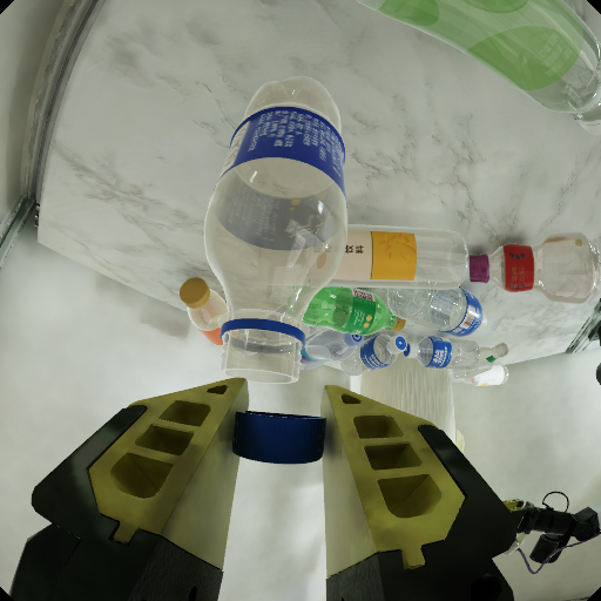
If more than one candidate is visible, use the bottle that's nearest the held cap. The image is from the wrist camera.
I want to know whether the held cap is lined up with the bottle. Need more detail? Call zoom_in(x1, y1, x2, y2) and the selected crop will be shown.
zoom_in(190, 270, 450, 530)
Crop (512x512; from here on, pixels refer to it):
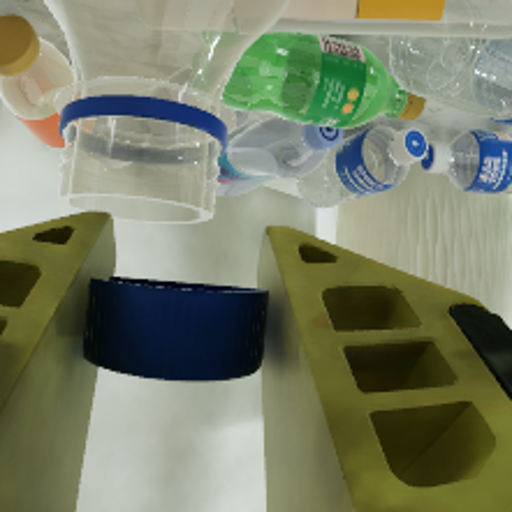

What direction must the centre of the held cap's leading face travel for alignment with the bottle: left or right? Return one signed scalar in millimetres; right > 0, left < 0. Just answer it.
-7

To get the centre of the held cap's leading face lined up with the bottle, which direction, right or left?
Left

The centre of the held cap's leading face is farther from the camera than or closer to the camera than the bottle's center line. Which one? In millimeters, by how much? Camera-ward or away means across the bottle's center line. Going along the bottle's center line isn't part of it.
Can't tell exactly from this view: somewhere between 6 mm closer and 4 mm farther. A closer look or another angle would help.

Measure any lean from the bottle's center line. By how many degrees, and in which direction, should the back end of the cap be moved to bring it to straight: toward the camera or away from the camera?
4°, toward the camera

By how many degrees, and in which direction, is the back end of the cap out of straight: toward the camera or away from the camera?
4°, away from the camera

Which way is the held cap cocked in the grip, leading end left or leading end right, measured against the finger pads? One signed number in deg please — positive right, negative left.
1

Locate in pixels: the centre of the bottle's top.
(135, 211)

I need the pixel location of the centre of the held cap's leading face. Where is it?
(175, 284)

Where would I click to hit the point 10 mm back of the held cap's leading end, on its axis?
(170, 348)

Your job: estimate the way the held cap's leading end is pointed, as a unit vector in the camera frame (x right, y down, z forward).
[0.07, -0.93, 0.36]

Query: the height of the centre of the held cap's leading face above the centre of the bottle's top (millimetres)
11

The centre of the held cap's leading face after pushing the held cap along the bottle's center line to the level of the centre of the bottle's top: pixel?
(181, 214)
